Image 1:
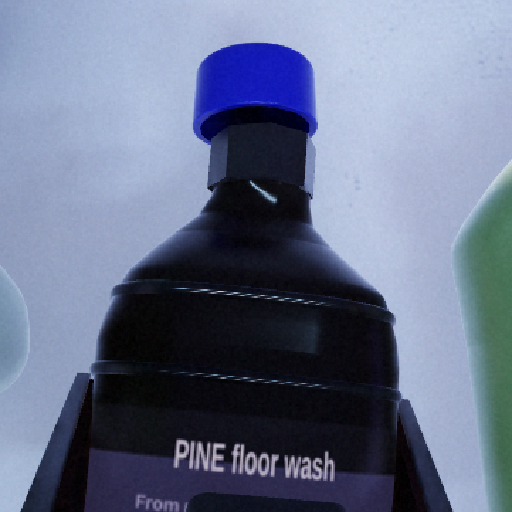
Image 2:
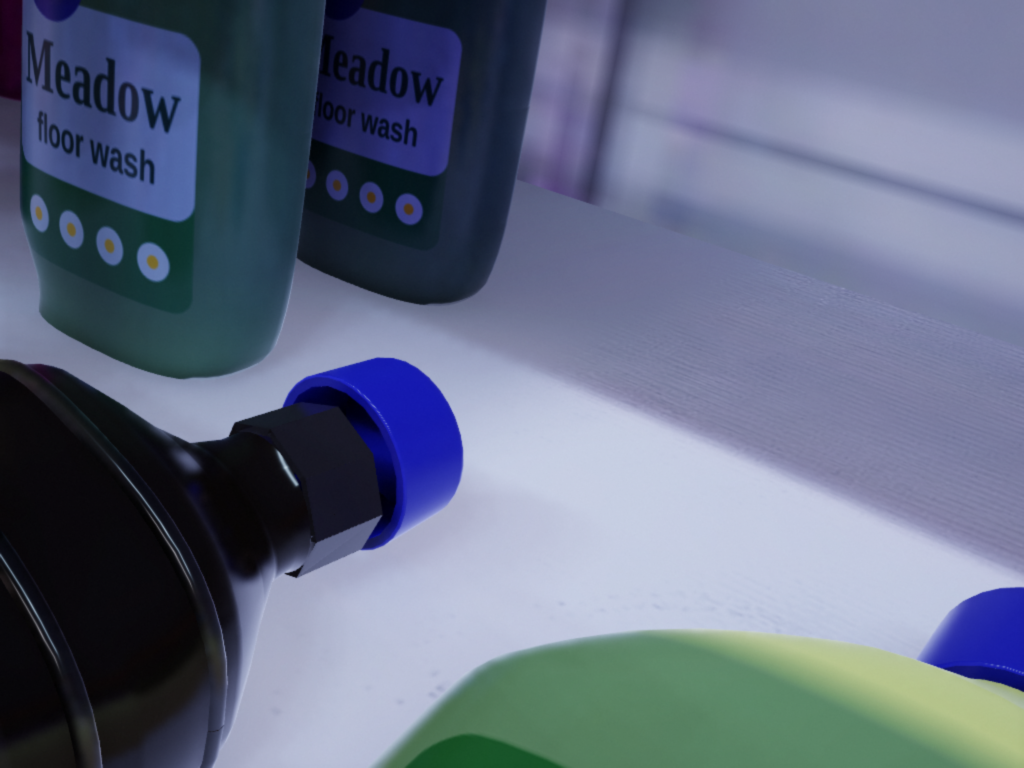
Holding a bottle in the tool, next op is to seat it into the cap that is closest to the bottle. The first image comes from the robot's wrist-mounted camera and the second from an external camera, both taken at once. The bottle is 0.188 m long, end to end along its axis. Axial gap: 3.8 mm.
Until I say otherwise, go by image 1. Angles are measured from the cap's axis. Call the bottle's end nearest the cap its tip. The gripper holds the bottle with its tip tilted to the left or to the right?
The tip is tilted to the right.
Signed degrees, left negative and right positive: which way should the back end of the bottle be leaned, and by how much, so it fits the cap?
+4.4°
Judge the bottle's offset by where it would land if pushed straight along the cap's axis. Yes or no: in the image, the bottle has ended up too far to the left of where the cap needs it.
No
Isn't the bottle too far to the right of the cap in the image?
Yes
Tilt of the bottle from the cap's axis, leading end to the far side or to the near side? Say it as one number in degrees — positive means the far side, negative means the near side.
0.3
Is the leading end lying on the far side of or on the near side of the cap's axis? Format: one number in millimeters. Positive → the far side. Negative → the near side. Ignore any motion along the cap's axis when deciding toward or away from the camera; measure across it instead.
-0.2
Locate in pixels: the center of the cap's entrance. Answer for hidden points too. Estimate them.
[254, 130]
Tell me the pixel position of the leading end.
[263, 143]
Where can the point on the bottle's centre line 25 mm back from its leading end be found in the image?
[256, 236]
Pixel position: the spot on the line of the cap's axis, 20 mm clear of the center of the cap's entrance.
[254, 203]
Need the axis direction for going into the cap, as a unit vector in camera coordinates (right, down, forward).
[0.01, -0.98, 0.17]
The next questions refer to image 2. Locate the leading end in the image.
[331, 475]
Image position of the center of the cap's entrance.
[338, 464]
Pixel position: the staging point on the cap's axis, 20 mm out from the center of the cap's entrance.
[246, 503]
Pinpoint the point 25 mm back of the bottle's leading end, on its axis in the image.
[203, 522]
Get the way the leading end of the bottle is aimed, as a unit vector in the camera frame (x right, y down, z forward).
[0.69, -0.24, 0.69]
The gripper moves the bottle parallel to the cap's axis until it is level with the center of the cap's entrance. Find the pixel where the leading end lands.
[348, 467]
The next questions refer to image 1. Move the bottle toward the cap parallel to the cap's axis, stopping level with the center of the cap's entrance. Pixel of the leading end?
[264, 129]
